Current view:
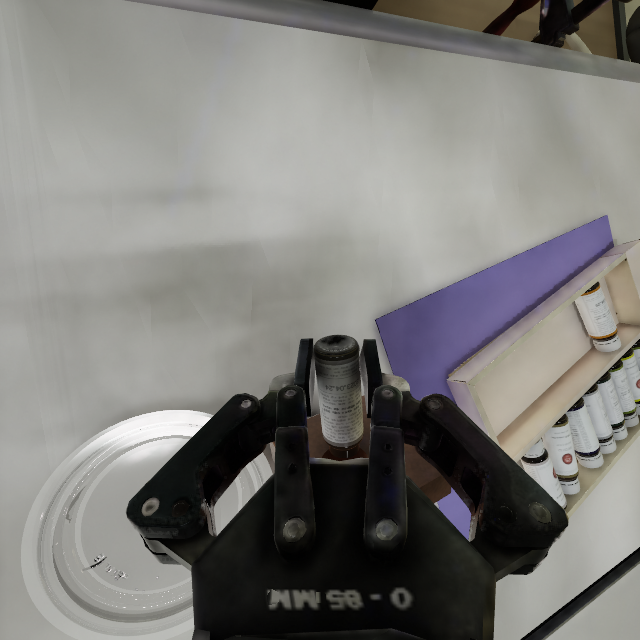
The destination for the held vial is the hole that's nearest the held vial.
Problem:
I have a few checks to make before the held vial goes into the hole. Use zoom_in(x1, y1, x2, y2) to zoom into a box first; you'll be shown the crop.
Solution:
zoom_in(240, 290, 460, 510)
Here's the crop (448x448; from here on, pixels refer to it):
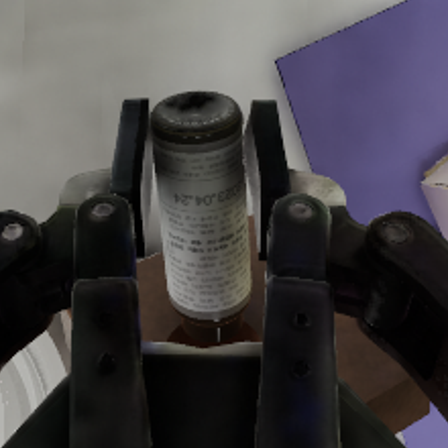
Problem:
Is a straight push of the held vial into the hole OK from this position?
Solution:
Not yet. Shift the held vial 8 mm towards the camera. Then push it straight in.
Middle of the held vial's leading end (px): (212, 319)
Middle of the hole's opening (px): (213, 349)
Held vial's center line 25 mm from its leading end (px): (206, 250)
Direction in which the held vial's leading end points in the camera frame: [0.09, 0.92, 0.38]
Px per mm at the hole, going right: 3.5
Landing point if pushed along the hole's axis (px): (213, 329)
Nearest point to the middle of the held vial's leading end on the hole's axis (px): (212, 339)
